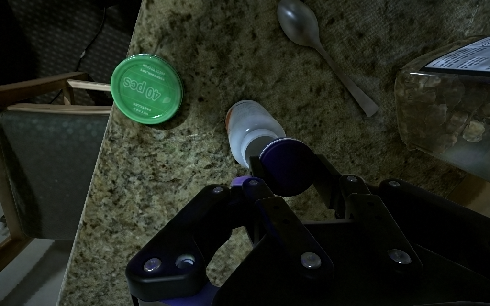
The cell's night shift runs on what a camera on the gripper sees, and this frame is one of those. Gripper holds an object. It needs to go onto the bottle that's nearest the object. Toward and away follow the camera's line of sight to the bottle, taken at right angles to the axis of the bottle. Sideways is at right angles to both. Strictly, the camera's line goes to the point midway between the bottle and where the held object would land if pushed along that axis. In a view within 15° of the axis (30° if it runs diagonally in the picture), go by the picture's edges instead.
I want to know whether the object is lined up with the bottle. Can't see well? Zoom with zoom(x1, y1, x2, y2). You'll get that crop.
zoom(230, 100, 330, 200)
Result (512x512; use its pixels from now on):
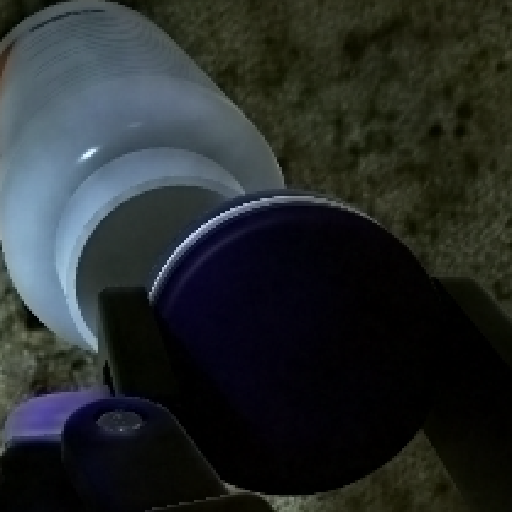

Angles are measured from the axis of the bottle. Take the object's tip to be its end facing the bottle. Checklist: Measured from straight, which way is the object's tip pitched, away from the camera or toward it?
The tip is pitched 11° away from the camera.

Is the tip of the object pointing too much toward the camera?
No

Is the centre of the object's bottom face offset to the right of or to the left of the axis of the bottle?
right

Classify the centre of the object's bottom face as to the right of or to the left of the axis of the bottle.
right

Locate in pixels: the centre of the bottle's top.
[173, 278]

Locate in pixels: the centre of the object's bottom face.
[277, 327]

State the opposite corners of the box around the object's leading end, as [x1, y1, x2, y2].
[136, 187, 418, 460]

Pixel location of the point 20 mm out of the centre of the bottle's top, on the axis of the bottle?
[202, 334]

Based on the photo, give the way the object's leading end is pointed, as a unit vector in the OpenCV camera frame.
[-0.03, -0.23, 0.97]

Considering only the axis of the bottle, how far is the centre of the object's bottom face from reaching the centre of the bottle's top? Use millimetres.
21.1 mm

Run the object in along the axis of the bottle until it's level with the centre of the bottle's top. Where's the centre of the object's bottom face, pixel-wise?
[239, 269]
